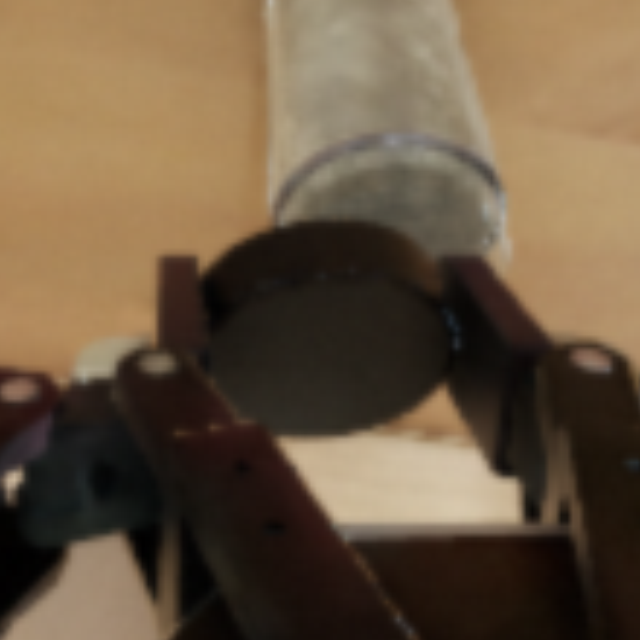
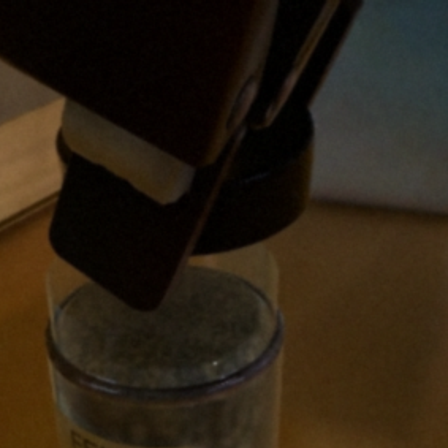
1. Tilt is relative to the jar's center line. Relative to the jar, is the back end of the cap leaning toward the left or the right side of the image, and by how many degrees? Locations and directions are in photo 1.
Toward the right side, 6 degrees

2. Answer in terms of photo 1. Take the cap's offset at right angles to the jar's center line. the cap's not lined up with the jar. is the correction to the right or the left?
to the right
